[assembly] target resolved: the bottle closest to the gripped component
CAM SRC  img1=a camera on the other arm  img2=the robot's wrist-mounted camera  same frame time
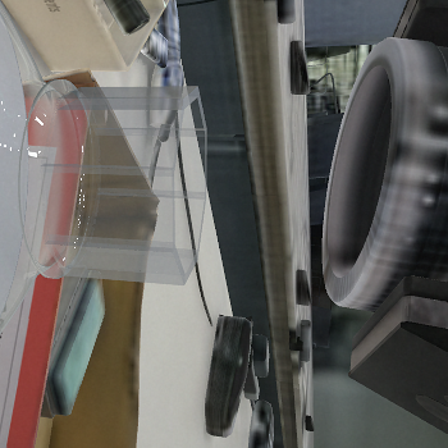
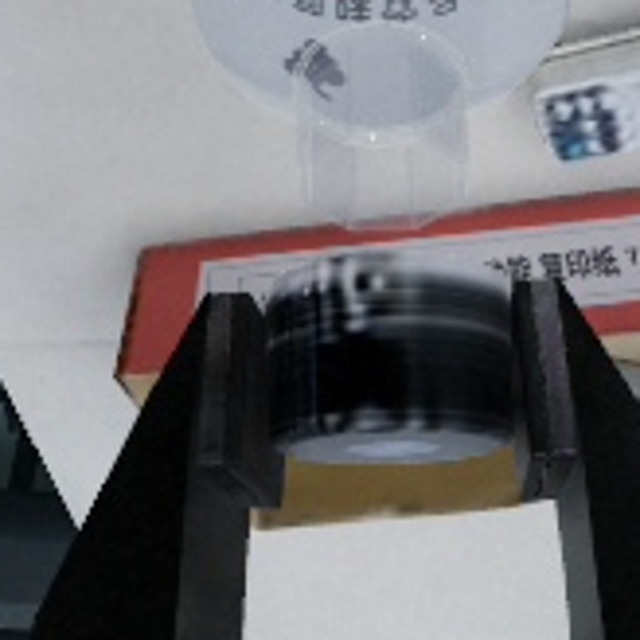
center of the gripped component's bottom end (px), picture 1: (356, 173)
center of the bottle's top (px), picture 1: (192, 185)
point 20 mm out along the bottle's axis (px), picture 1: (355, 190)
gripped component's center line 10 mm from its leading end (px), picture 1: (445, 186)
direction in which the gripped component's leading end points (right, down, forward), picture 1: [-0.97, -0.16, 0.16]
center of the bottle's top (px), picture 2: (382, 185)
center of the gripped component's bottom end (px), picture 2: (387, 290)
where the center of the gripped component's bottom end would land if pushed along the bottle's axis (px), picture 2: (383, 168)
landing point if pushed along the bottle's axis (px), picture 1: (188, 169)

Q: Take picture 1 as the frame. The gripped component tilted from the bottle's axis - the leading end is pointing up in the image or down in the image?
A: up

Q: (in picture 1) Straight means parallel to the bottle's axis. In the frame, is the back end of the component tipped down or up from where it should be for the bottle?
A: down

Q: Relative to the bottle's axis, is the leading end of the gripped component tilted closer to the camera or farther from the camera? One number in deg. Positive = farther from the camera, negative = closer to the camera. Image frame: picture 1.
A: -12

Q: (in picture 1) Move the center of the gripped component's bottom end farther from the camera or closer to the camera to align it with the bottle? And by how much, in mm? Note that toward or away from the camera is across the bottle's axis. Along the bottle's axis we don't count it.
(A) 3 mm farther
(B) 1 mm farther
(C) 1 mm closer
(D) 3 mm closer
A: A
